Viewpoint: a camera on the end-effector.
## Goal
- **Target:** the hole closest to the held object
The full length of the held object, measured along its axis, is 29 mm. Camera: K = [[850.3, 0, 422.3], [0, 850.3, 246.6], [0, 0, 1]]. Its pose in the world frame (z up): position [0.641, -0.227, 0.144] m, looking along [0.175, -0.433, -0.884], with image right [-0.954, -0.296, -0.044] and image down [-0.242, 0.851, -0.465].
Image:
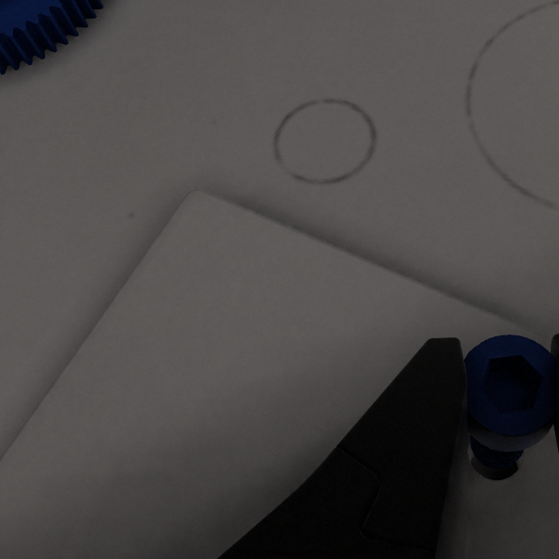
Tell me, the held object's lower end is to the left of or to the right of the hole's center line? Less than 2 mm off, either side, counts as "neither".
neither
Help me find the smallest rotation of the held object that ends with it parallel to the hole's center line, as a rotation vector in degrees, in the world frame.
[0, 2, 0]
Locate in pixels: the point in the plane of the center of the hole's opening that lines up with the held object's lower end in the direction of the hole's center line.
(494, 461)
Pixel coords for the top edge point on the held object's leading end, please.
(495, 414)
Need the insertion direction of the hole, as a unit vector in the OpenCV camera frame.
[0.04, 0.47, 0.88]
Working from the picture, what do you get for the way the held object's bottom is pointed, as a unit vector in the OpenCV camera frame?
[0.02, 0.46, 0.89]
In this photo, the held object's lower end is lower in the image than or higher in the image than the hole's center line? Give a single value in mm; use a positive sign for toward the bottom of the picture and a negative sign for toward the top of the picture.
2
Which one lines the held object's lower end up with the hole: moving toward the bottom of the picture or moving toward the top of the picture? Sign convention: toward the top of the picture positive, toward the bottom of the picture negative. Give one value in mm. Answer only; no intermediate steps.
2
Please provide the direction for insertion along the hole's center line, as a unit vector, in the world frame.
[0.00, 0.00, -1.00]
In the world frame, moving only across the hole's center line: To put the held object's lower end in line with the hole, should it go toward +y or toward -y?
-y
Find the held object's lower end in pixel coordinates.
(497, 441)
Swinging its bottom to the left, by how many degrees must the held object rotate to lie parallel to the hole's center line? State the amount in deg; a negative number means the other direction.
-2
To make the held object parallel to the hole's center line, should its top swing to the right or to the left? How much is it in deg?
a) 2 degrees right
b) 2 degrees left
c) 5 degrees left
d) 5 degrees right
b
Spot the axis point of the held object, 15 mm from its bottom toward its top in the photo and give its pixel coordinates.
(503, 413)
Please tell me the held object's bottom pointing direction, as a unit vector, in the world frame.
[0.03, 0.00, -1.00]
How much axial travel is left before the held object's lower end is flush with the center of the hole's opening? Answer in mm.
Can't tell exactly from nearly end-on: roughly 8 to 24 mm. A side view would settle it.
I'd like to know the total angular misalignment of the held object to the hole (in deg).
2
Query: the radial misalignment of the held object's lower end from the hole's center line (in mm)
2
